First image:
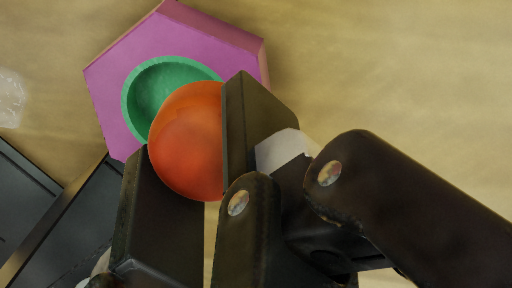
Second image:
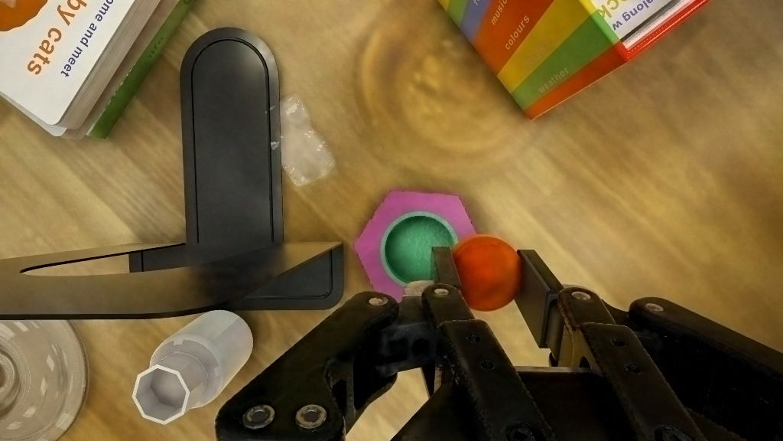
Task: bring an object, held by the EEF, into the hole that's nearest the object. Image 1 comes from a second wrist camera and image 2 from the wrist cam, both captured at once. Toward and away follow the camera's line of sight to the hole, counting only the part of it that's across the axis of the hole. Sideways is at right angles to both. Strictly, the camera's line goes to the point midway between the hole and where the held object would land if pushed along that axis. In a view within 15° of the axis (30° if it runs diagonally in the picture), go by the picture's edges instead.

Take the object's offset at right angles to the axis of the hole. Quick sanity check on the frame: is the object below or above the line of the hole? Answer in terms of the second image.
Below
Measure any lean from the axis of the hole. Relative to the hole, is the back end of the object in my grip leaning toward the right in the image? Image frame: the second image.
Yes
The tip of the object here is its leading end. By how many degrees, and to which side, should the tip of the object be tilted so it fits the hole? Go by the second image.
3° to the right
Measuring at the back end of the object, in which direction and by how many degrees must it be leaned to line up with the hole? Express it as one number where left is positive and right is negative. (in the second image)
+3°
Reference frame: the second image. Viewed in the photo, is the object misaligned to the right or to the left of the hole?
Right
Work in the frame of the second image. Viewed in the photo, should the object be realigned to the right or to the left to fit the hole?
Left
